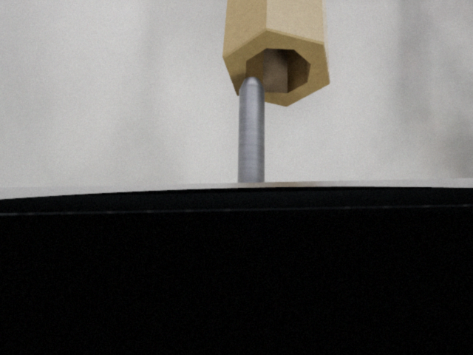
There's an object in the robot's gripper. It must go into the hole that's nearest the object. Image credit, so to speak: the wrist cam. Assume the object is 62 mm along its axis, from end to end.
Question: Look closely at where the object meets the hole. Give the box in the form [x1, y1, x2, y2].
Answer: [140, 10, 330, 200]
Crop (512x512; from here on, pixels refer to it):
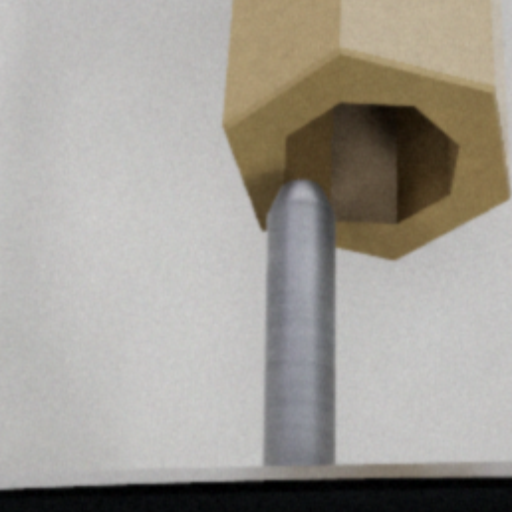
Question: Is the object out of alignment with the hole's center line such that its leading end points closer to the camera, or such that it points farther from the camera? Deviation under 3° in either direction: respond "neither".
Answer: closer
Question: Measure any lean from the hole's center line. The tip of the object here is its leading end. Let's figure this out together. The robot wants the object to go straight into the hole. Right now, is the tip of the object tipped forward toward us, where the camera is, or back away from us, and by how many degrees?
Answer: Forward toward us, 11 degrees.
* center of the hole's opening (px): (369, 166)
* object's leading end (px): (301, 188)
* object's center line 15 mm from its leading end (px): (300, 344)
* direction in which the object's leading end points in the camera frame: [0.02, -0.94, 0.35]
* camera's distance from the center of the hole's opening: 13.2 cm
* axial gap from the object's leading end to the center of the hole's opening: 2.7 mm
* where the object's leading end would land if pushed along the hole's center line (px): (302, 165)
